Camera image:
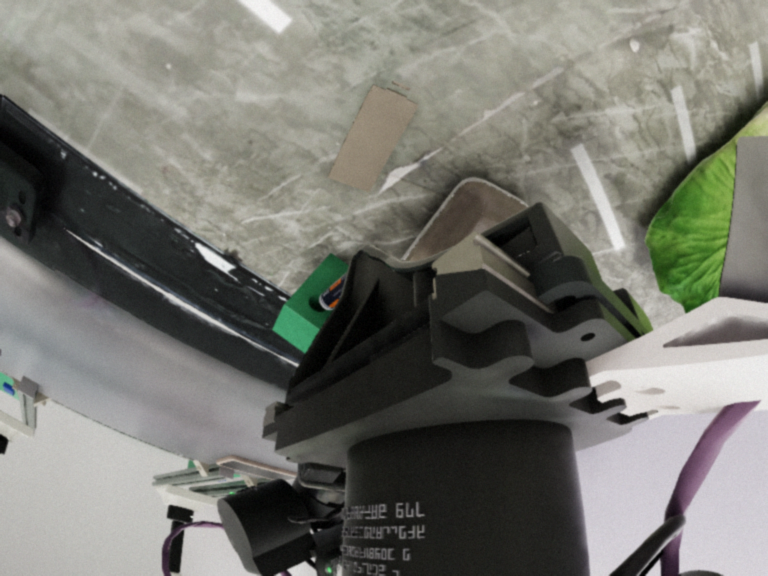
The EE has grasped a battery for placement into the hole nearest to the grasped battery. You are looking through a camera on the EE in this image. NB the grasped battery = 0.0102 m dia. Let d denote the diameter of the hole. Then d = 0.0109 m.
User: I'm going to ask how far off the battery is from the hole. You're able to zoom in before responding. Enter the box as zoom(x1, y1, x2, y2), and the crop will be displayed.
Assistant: zoom(280, 250, 380, 350)
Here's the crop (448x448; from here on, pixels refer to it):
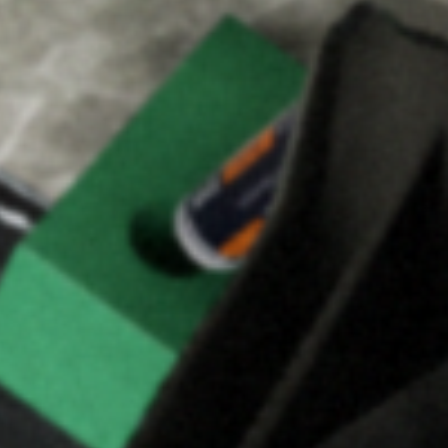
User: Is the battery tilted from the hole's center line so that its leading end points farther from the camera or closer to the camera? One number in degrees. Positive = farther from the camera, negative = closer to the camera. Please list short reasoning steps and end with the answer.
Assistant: Leading end at (210, 232)
10 mm back along its center line: (254, 196)
If it were straight, that would be at (241, 182)
The difference has a component of 3.7 px closer to the camera
At about 6.31 px/mm, that's 3.7 / 6.31 = 0.6 mm
Its tail end leans asin(0.6 / 10) = 3° that way, so its leading end points farther from the camera
Answer: +3
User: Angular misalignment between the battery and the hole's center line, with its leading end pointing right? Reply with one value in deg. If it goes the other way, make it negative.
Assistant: -12
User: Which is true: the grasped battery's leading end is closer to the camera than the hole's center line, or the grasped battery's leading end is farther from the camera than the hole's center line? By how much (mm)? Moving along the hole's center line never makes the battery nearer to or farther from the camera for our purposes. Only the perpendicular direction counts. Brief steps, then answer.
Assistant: Leading end at (210, 232), hole at (171, 239)
Gap along the axis ≈ 2.6 mm
Pushed straight in, it lands at (202, 244)
Its miss has a component of 12.5 px farther from the camera
Scale that way ≈ 6.3 px/mm
Offset = 12.5 / 6.3 = 2.0 mm
Answer: farther, 2.0 mm
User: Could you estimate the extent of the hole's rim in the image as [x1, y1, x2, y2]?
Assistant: [128, 202, 213, 278]
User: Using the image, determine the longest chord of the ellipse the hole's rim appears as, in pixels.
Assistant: 91 px
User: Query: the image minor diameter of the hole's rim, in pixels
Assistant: 69 px
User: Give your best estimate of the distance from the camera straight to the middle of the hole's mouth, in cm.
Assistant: 20.1 cm
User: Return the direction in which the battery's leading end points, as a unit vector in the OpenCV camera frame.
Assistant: [-0.61, 0.43, 0.66]
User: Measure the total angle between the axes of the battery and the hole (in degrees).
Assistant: 13°
